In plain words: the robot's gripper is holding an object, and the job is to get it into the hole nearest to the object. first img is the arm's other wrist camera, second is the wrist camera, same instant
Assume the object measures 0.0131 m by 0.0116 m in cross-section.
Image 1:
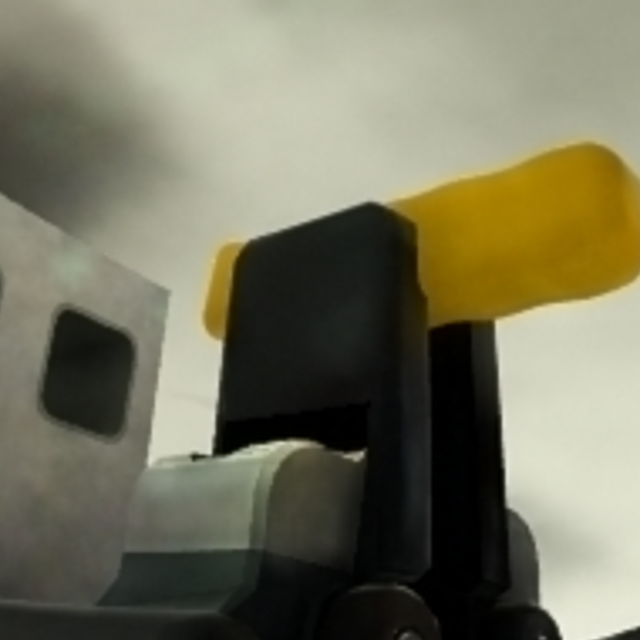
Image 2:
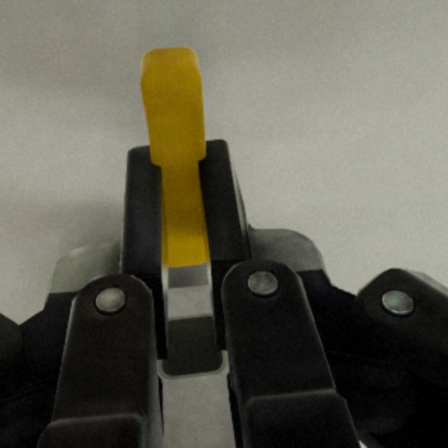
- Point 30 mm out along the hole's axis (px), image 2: [185, 254]
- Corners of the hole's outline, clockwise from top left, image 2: [160, 320], [217, 315], [224, 371], [162, 377]
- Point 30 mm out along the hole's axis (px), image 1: [255, 343]
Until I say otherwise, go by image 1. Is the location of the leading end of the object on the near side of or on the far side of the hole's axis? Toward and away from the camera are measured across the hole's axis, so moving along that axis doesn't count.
Far side
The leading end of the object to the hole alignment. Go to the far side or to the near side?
Near side
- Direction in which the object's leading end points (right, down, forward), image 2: [0.04, 0.84, 0.54]
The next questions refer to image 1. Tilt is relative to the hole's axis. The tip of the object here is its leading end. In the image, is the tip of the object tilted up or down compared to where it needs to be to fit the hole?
up
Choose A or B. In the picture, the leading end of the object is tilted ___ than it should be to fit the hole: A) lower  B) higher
B
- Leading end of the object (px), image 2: [185, 251]
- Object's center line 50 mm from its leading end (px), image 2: [168, 68]
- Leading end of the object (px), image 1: [228, 303]
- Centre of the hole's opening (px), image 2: [191, 344]
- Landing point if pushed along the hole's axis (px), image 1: [96, 333]
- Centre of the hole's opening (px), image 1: [89, 374]
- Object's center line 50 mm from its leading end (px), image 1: [614, 212]
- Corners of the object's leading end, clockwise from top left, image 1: [208, 245], [261, 278], [248, 361], [191, 332]
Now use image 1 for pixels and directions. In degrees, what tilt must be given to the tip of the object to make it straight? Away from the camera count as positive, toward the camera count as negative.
-2°
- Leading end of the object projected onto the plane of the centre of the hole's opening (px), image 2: [189, 323]
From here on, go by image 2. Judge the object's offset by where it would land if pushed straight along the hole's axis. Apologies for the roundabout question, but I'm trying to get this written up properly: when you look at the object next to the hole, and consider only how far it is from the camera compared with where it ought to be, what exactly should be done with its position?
Move it closer to the camera
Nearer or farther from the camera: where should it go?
nearer
